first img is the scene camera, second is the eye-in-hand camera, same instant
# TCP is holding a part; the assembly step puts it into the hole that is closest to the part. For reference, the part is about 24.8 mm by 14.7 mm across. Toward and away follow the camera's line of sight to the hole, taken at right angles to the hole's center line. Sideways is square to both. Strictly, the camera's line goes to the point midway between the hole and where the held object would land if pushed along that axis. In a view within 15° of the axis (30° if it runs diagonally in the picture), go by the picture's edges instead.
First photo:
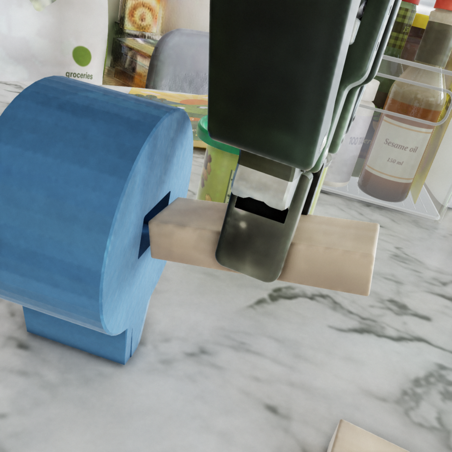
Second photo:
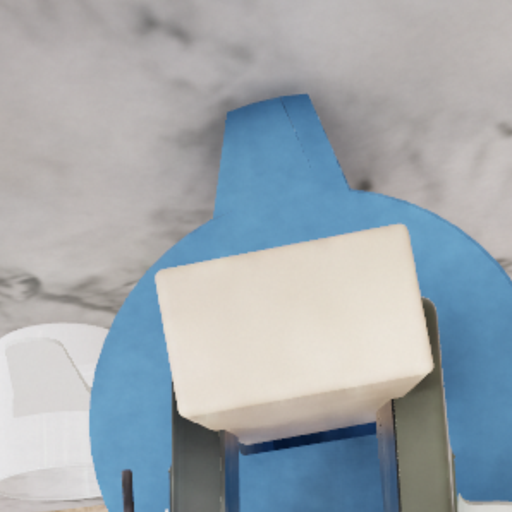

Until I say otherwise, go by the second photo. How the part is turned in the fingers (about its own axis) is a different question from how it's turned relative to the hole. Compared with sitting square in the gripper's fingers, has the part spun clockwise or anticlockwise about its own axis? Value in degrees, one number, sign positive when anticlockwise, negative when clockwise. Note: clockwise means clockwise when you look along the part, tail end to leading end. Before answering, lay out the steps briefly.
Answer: Across its leading end, its midline runs from (236, 406) to (371, 381)
Square in the fingers, that would run from (235, 397) to (372, 390)
So it's rolled about 8° anticlockwise
Answer: 8

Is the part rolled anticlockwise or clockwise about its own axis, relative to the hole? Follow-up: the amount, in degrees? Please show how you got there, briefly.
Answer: Across its leading end, its midline runs from (236, 406) to (371, 381)
Matched to the hole, that would run from (236, 404) to (371, 383)
So it's rolled about 2° anticlockwise
Answer: anticlockwise, 2°

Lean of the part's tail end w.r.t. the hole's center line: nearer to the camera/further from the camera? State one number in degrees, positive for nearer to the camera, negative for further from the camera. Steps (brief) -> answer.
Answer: If it were straight, the part would be seen about 19° from end-on
It's seen about 5° from end-on
Its tail end leans 19 - 5 = 14° nearer to the camera, so its leading end points further from the camera
Answer: 14

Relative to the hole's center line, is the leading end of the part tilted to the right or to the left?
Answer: left

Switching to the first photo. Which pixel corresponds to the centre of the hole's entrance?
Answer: (155, 223)

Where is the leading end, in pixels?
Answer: (164, 226)

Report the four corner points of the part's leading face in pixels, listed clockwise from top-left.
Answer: (147, 221), (177, 196), (179, 230), (150, 258)

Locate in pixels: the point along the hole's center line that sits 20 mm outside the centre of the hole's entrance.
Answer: (205, 238)

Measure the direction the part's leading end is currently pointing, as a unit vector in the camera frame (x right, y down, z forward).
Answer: [-0.94, -0.14, 0.31]

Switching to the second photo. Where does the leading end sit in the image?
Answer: (303, 393)

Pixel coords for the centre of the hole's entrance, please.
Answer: (307, 399)

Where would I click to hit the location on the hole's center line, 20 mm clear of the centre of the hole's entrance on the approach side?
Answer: (288, 365)

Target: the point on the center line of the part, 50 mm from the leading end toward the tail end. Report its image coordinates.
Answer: (298, 356)

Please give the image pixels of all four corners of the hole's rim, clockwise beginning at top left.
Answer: (229, 368), (374, 341), (388, 431), (240, 456)

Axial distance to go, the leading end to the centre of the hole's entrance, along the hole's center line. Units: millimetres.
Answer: 3.7 mm

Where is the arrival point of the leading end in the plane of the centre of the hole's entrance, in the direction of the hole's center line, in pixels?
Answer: (306, 399)

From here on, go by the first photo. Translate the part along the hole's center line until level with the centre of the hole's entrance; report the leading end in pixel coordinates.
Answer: (155, 223)

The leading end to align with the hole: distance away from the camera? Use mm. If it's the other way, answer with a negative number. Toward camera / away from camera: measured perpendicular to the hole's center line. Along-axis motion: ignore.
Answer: 0.0

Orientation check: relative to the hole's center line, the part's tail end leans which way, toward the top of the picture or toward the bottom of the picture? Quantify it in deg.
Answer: up, 7°

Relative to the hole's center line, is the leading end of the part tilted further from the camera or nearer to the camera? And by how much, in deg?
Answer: further, 12°

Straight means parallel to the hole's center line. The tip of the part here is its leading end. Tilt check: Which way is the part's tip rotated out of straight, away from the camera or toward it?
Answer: The tip is rotated 12° away from the camera.
